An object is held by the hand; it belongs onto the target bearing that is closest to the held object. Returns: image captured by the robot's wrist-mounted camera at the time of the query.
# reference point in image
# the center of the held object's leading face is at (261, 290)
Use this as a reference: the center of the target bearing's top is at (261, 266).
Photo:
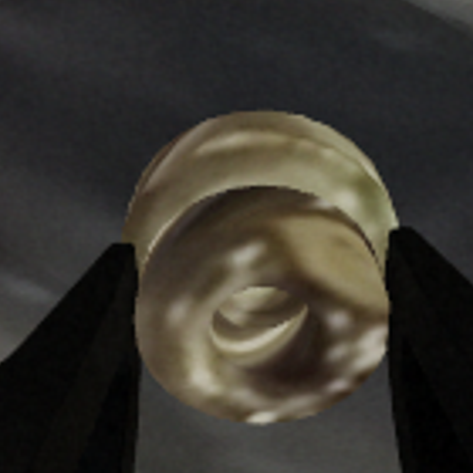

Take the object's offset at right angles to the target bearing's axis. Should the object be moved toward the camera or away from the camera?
toward the camera
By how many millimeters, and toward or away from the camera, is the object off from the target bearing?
3.7 mm away from the camera.
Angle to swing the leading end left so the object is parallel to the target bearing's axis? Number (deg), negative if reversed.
0
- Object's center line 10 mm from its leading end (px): (262, 330)
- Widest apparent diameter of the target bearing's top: 283 px
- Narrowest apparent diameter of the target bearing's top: 238 px
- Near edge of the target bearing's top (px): (258, 136)
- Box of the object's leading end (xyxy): [141, 185, 379, 380]
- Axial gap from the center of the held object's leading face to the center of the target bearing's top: 0.0005 m
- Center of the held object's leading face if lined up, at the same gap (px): (261, 268)
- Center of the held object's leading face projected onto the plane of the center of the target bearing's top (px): (261, 288)
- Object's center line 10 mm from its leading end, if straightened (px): (262, 330)
